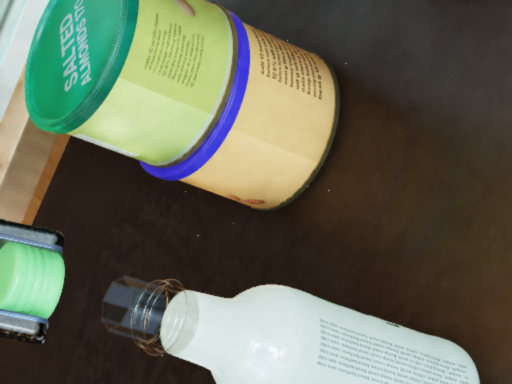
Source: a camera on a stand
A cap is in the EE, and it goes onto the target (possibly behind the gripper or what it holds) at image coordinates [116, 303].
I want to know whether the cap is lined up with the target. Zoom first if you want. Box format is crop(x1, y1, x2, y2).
crop(0, 194, 190, 384)
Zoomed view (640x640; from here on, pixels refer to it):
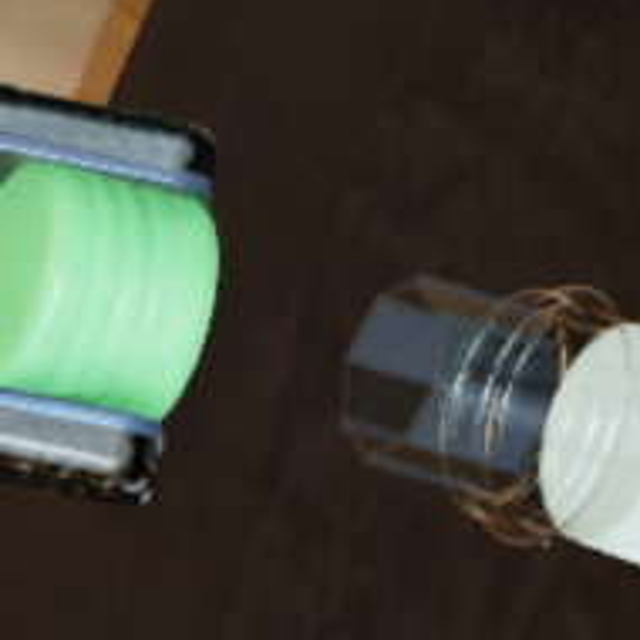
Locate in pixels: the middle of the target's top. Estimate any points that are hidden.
(392, 367)
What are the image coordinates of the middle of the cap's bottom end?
(162, 316)
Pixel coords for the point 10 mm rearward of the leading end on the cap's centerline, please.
(73, 292)
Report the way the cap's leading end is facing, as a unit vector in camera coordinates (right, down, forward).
[0.83, 0.27, 0.48]
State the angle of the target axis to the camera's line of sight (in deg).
60
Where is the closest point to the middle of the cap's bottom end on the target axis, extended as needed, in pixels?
(180, 304)
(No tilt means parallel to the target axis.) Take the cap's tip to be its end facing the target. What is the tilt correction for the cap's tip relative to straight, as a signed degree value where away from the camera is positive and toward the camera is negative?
+6°
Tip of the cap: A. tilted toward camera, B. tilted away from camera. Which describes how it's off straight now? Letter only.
A
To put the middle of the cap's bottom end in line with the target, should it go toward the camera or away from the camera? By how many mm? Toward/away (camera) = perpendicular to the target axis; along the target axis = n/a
3 mm toward
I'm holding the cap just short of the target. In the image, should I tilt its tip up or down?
Down
